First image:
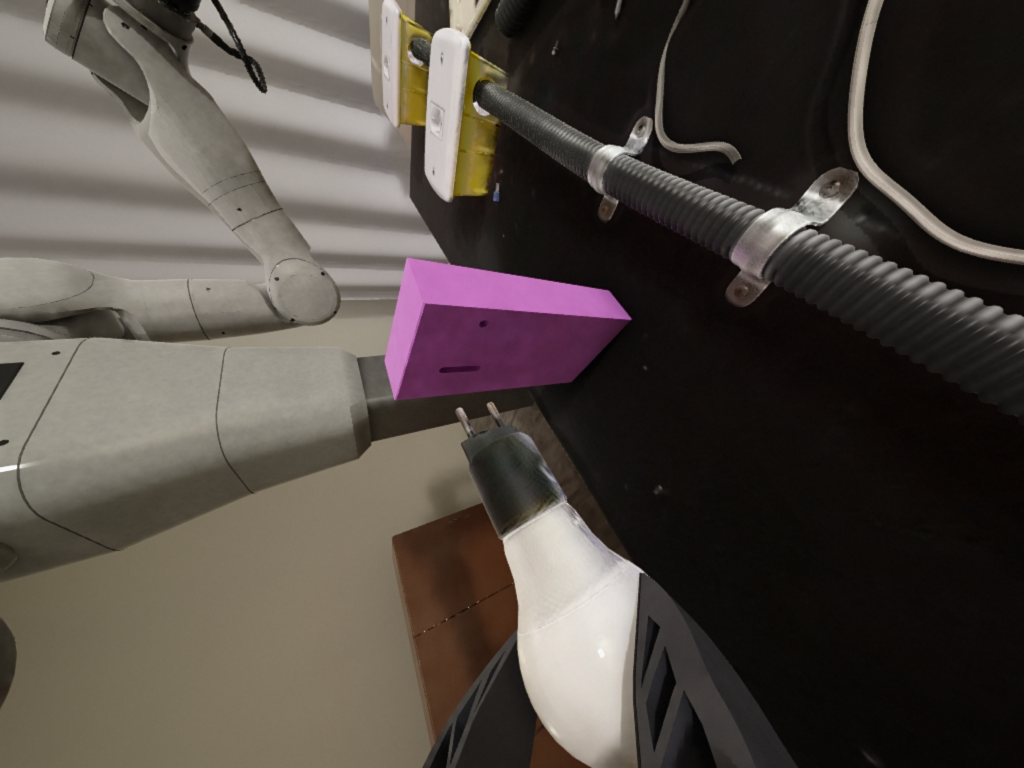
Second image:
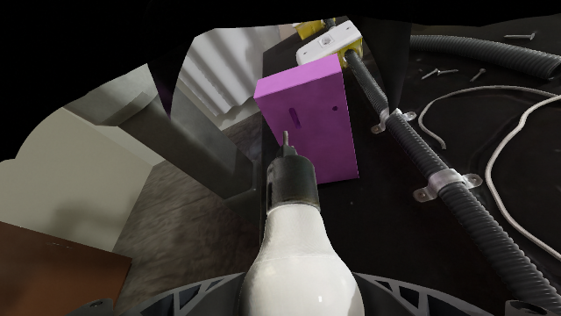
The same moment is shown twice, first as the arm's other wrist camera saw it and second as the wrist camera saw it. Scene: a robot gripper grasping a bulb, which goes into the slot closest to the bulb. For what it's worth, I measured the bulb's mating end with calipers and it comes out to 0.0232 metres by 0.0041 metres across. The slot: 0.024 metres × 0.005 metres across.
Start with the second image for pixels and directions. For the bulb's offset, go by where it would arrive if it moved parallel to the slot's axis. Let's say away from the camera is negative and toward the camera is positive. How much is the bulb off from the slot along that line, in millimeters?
-5.3 mm
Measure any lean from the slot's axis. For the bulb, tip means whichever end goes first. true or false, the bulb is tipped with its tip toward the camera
true
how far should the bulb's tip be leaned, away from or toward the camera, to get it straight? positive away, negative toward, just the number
+2°
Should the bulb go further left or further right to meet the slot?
right
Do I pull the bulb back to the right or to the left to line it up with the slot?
right
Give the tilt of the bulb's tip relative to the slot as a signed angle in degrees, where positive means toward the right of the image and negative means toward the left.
-5°
